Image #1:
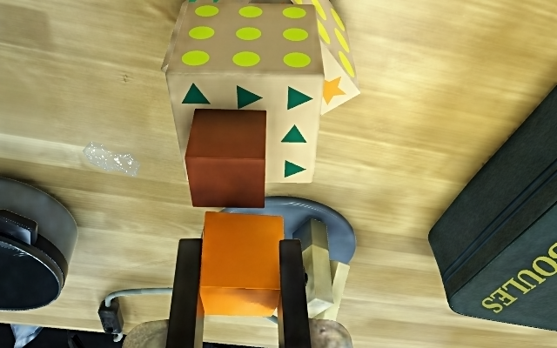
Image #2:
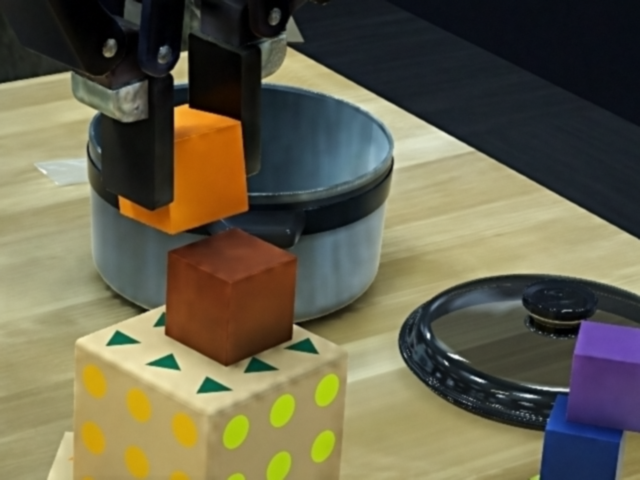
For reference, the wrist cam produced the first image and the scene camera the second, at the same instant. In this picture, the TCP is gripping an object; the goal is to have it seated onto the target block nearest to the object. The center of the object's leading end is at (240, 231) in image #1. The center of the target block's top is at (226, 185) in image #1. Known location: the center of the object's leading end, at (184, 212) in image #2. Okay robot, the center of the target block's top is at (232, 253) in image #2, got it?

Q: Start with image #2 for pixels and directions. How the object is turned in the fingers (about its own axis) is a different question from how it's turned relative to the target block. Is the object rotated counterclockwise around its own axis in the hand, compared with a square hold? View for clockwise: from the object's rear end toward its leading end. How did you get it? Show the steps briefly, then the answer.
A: Across its leading end, its midline runs from (145, 224) to (222, 200)
Square in the fingers, that would run from (148, 225) to (218, 199)
So it's rolled about 7° clockwise
Answer: no

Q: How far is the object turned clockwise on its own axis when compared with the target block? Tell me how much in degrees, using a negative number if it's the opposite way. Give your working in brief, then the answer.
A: Across its leading end, its midline runs from (145, 224) to (222, 200)
Matched to the target block, that would run from (149, 226) to (218, 199)
So it's rolled about 8° clockwise
Answer: 8

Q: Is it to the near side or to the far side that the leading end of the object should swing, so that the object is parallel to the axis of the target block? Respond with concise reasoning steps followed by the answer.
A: If it were straight, the object would be seen about 66° from end-on
It's seen about 71° from end-on
Its rear end leans 71 - 66 = 5° to the far side, so its leading end points to the near side
Answer: far side

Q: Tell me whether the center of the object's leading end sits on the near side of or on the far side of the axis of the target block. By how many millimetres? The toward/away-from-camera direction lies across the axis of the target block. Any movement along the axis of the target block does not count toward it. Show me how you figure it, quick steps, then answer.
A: Image #2: leading end at (184, 212), target block at (232, 253)
Image #1: leading end at (240, 231), target block at (226, 185)
Let g be the gap along the axis, d the offset away from image #2's camera, and s the offset to the right in image #2
s ≈ -13.5 mm
In image #2 it looks 10.5 mm out along the axis: 0.91 g + 0.42 d + 0.01 s = 10.5
In image #1 it looks 6.4 mm across the axis (right is positive): -0.61 d - 0.79 s = 6.4
Solving: g = 8.5 mm, d = 7.0 mm
Answer: 7.0 mm to the far side

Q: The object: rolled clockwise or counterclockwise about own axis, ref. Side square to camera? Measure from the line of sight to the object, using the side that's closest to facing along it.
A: counterclockwise

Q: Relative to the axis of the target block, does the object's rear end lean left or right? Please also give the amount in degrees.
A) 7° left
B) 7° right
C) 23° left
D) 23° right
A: A

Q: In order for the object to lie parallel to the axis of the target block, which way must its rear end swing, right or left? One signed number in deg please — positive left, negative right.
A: -7

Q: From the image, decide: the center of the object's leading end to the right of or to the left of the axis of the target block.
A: left

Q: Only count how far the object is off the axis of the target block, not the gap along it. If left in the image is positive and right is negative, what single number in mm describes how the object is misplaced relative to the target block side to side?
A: +13.5 mm
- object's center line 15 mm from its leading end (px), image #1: (239, 272)
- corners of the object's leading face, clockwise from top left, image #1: (205, 210), (283, 215), (270, 249), (201, 245)
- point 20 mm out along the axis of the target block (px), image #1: (221, 233)
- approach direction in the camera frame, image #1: [0.00, -0.72, 0.69]
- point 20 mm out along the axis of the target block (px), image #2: (236, 185)
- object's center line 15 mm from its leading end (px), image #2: (179, 159)
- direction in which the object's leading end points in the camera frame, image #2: [0.07, 0.94, 0.34]
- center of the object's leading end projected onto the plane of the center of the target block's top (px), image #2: (183, 240)
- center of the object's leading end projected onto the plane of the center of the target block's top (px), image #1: (241, 212)

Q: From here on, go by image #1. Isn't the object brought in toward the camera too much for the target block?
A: No

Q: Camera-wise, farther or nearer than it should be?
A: Farther
